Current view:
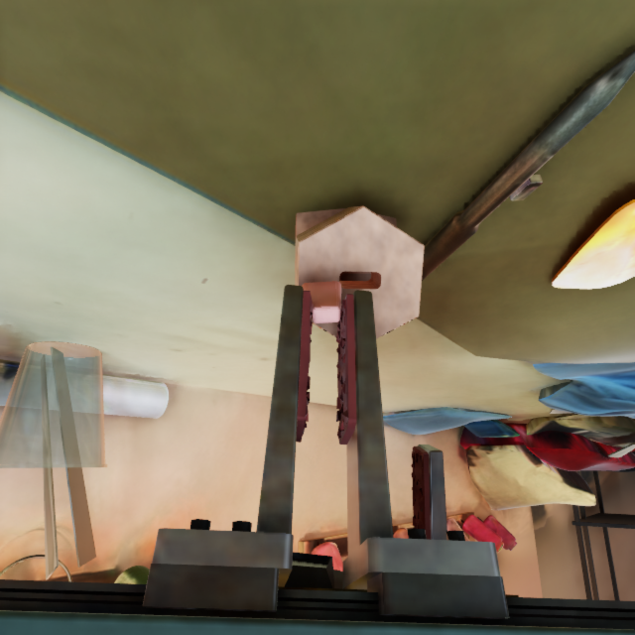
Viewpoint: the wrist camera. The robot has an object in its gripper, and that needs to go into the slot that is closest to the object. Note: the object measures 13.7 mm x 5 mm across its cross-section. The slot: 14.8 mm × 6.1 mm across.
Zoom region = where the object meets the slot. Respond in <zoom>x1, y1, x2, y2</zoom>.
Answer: <zoom>200, 170, 410, 380</zoom>
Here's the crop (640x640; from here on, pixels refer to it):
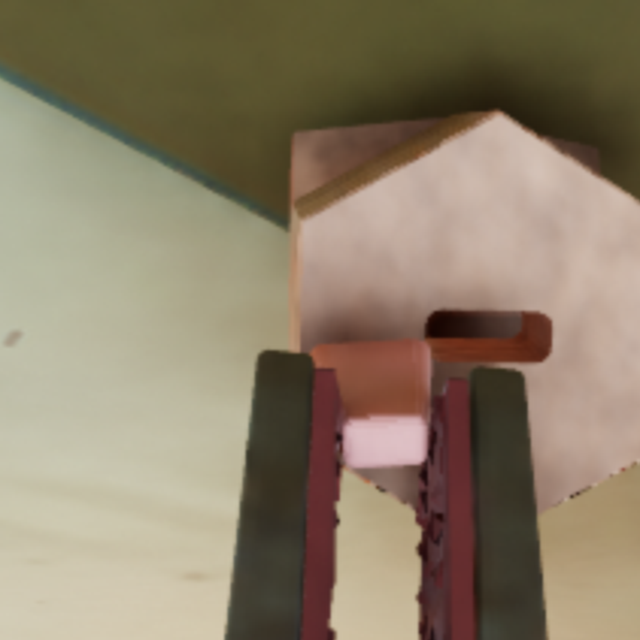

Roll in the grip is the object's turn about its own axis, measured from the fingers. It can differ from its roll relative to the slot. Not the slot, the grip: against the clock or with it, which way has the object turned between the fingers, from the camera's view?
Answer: against

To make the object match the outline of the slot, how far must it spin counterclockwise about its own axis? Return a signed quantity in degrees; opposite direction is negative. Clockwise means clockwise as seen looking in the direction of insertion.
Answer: -5

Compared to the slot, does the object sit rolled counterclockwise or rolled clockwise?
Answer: counterclockwise

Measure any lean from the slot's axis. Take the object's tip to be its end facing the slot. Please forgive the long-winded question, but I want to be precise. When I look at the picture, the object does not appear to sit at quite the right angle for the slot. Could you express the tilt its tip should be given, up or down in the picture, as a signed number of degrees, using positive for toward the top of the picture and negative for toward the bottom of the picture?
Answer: -4°

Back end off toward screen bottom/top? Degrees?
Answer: Toward screen bottom, 4°

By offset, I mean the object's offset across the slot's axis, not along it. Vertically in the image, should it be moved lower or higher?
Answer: Higher

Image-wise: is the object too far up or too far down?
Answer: Too far down
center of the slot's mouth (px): x=488, y=336
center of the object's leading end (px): x=369, y=360

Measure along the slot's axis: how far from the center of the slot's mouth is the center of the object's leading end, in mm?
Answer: Unclear when looking along the axis: about 0 to 15 mm. A look from the side would settle it.
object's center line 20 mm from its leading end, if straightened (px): x=383, y=390
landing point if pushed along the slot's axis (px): x=368, y=357
